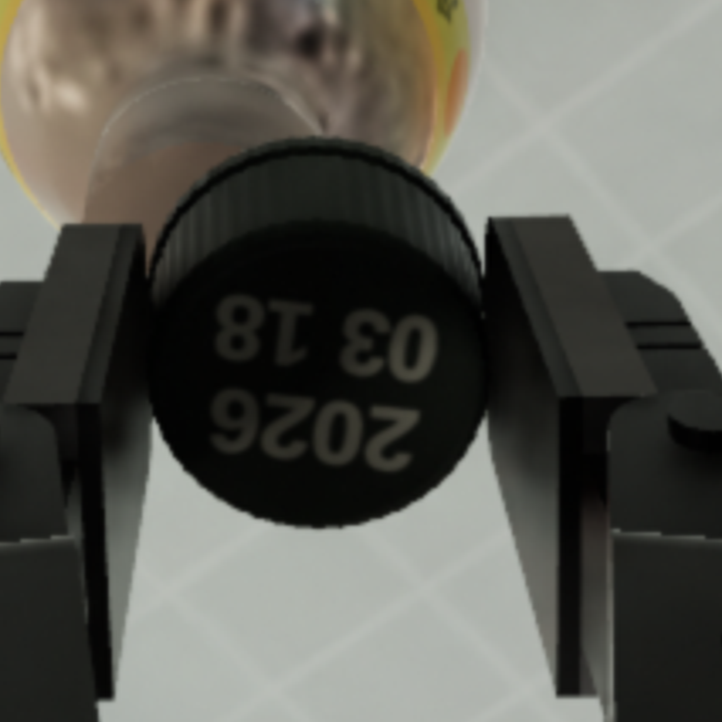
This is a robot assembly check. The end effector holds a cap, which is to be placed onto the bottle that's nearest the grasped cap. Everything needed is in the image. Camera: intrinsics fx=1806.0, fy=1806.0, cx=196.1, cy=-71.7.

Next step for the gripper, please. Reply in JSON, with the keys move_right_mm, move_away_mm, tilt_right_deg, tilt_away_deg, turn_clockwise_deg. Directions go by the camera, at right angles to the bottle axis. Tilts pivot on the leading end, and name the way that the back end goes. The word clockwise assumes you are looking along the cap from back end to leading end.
{"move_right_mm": -10.2, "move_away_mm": 3.1, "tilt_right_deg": 0, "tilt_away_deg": 3, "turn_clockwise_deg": 0}
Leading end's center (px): x=314, y=290
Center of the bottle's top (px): x=206, y=257
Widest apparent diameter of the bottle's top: 255 px
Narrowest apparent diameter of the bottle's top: 224 px
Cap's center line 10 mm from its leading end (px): x=317, y=344
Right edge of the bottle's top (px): x=335, y=259
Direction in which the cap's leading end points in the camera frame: [0.04, -0.27, 0.96]
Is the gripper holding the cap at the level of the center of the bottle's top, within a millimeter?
No
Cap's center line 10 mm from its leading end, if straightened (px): x=317, y=350
